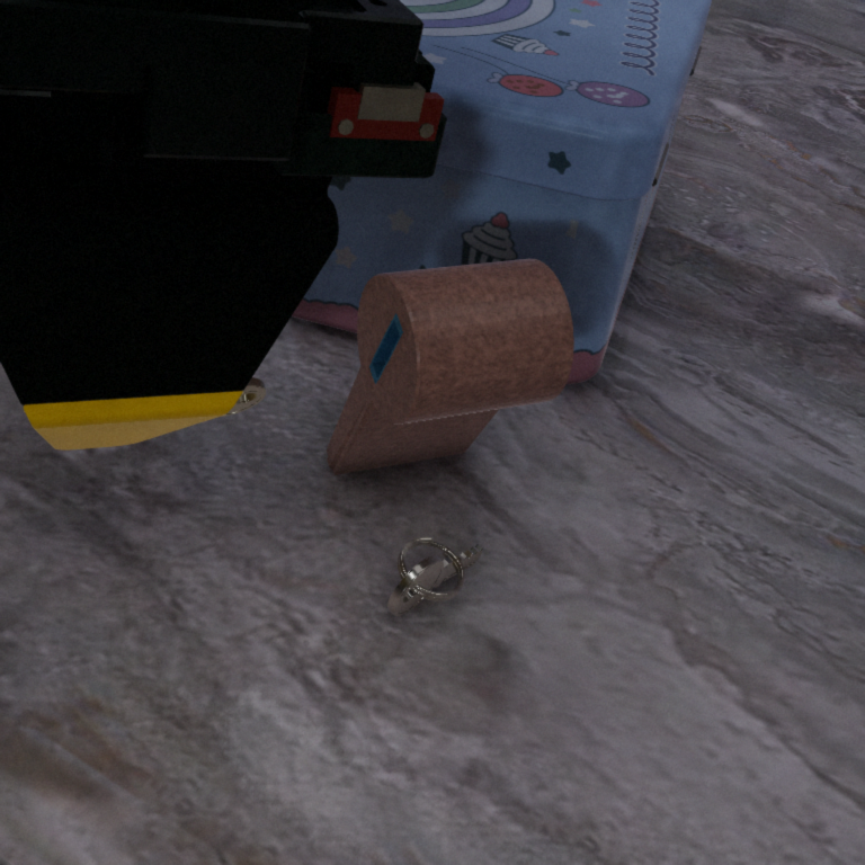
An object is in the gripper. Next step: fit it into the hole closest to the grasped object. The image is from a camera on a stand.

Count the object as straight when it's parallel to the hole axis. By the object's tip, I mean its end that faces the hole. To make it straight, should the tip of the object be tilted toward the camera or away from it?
The tip should be tilted 13° away from the camera.
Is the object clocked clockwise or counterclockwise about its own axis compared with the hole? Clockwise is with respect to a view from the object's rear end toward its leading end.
clockwise
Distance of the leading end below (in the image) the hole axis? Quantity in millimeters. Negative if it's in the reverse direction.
4
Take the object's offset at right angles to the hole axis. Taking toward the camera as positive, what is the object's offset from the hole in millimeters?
-4 mm
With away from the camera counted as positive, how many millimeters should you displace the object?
-4 mm
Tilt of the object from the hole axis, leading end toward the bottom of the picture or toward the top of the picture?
up
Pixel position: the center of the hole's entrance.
(385, 349)
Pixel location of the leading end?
(265, 387)
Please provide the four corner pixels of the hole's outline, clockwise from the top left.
(393, 319), (399, 336), (377, 378), (372, 362)
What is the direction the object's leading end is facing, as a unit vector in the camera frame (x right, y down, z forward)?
[0.94, -0.27, 0.18]
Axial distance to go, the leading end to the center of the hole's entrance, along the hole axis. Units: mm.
25 mm
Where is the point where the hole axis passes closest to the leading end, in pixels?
(267, 364)
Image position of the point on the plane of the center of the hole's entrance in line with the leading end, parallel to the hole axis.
(381, 372)
